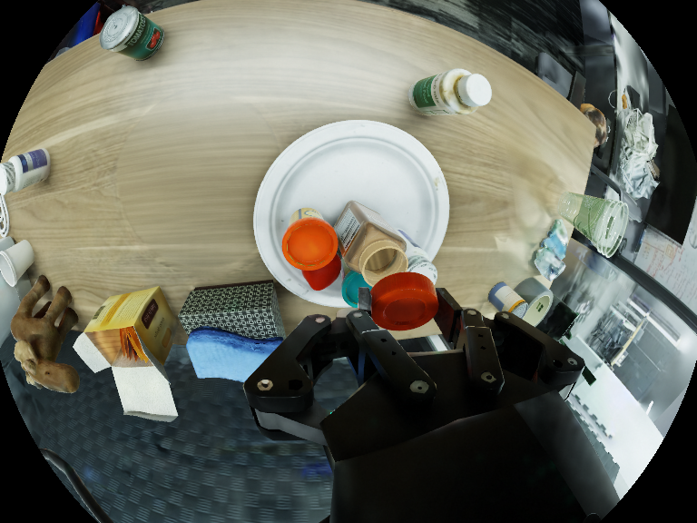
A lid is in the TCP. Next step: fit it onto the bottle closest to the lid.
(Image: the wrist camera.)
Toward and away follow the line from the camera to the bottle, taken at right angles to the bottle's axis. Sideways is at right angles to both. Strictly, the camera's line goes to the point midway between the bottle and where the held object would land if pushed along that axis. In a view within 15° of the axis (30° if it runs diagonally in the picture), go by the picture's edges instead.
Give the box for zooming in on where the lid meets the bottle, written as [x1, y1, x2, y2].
[330, 230, 440, 340]
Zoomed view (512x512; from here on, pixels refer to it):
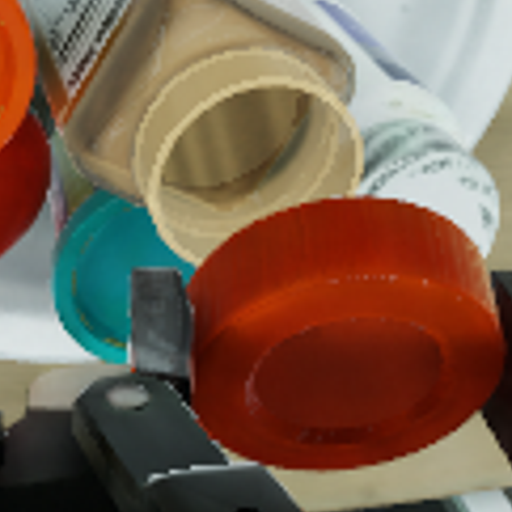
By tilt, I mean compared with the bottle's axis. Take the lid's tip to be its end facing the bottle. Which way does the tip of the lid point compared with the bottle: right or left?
Right
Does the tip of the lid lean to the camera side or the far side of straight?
It leans to the camera side, by 4.0°.
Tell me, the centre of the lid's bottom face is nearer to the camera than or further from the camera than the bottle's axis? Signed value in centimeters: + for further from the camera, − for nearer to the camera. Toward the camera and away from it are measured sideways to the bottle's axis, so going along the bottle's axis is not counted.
0.22
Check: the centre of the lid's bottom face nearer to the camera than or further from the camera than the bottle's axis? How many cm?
0.22 cm further
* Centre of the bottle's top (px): (259, 179)
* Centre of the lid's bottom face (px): (336, 307)
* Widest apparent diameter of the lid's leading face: 308 px
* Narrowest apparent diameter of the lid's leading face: 200 px
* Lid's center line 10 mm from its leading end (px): (345, 362)
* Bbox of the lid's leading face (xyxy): [181, 194, 486, 399]
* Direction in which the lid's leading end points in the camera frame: [0.01, -0.65, 0.76]
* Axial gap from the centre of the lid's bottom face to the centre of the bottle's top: 3.28 cm
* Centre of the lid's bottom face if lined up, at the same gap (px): (333, 295)
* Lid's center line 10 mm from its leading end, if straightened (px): (363, 349)
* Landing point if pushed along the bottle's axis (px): (262, 190)
